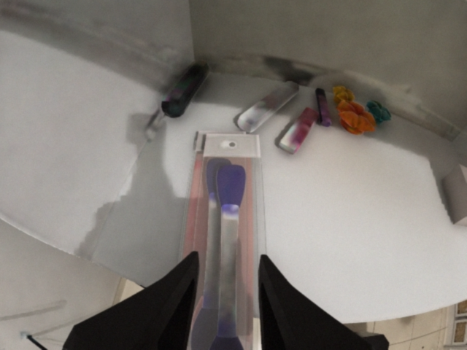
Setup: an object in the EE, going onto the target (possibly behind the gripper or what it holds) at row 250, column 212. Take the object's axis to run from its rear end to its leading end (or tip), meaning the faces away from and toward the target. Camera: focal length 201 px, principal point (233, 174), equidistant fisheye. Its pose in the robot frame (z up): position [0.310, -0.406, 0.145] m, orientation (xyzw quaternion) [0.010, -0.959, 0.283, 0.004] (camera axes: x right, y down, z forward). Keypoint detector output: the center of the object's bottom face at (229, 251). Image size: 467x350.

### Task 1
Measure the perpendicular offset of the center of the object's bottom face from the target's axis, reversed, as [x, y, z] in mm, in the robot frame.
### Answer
[10.0, -0.9, 0.0]

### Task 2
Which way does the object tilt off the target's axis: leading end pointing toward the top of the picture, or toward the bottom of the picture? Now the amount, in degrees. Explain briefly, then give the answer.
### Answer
Leading end at (229, 251)
10 mm back along its center line: (228, 248)
If it were straight, that would be at (229, 248)
The difference has a component of 0.3 px toward the top of the picture
At about 1.73 px/mm, that's 0.3 / 1.73 = 0.2 mm
Its rear end leans asin(0.2 / 10) = 1° that way, so its leading end points toward the bottom of the picture
Answer: Down, 1°

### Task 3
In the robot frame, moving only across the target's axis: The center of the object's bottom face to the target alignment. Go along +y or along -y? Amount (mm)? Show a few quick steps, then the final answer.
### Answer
Move right ≈ -10.0 mm, along [-1.00, -0.02, 0.00]
Move toward the bottom of the picture ≈ -1.0 mm, along [-0.02, 1.00, 0.00]
y: -10.0 × -0.02 + -1.0 × 1.0 = -0.8 mm
Answer: -y, 0.8 mm

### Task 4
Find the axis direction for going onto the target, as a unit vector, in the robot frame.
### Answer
[0.00, 0.00, -1.00]

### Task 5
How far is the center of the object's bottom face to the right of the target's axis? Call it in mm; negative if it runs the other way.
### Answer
10.0

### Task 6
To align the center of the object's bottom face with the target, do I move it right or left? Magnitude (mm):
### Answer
Left, 10.0 mm

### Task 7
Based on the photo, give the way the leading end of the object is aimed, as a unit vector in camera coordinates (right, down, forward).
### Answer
[-0.01, 0.56, 0.83]

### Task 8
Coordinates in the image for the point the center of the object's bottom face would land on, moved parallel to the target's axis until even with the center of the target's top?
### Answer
(229, 252)
